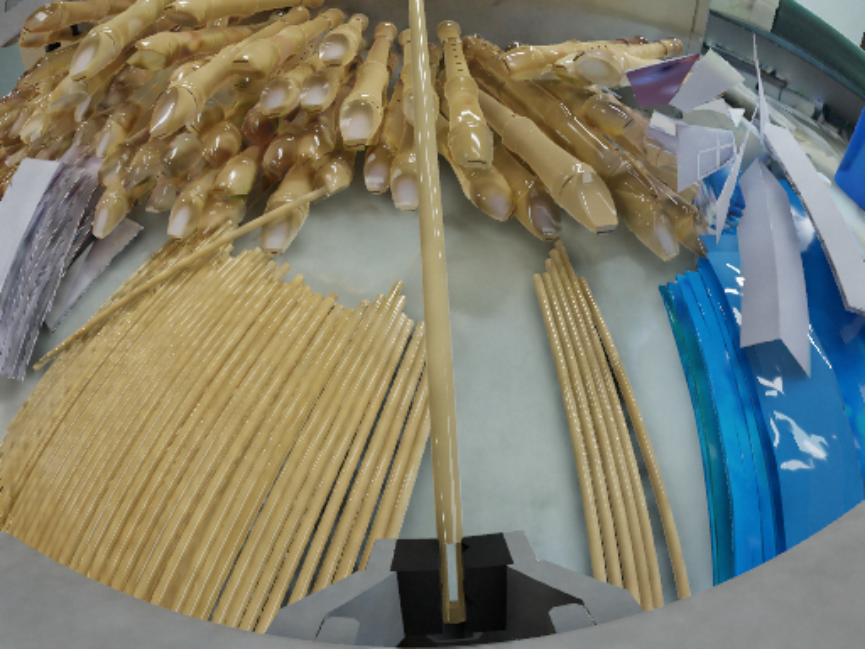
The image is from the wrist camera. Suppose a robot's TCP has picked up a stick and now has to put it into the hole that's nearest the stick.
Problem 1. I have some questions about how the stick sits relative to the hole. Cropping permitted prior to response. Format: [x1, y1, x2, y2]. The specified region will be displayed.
[380, 479, 550, 649]
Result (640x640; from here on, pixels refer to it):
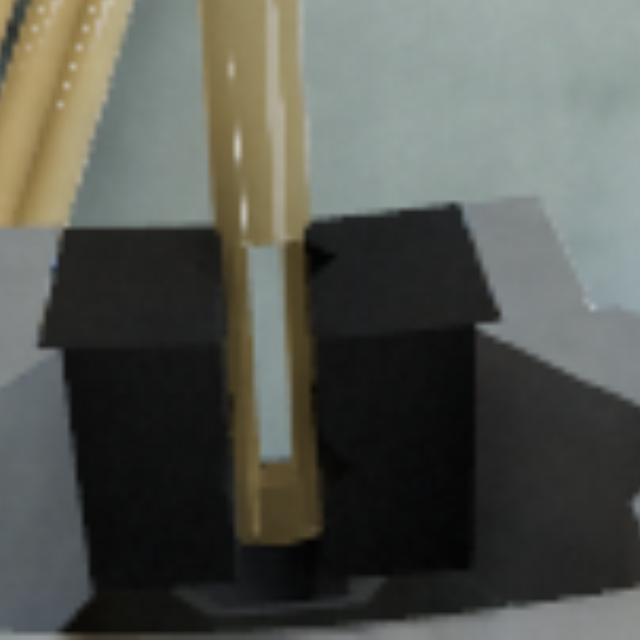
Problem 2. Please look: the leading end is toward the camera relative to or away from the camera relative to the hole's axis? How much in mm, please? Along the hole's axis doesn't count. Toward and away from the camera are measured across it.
toward, 1.9 mm
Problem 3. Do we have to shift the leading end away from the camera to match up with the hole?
yes
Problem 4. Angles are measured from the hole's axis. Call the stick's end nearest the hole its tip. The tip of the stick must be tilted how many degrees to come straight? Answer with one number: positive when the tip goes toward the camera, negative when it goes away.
-4°
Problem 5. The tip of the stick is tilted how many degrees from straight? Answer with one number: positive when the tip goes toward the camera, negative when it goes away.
+4°
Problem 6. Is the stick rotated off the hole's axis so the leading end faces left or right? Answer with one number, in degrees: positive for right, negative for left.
5
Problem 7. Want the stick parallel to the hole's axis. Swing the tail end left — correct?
no
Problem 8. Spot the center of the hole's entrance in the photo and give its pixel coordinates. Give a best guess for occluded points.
(273, 562)
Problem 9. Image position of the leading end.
(280, 531)
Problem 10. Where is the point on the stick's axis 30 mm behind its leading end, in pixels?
(255, 107)
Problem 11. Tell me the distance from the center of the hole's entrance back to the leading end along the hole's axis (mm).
4.1 mm
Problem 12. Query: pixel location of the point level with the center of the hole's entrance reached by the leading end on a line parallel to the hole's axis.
(277, 578)
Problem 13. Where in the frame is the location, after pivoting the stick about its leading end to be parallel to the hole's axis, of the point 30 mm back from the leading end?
(297, 115)
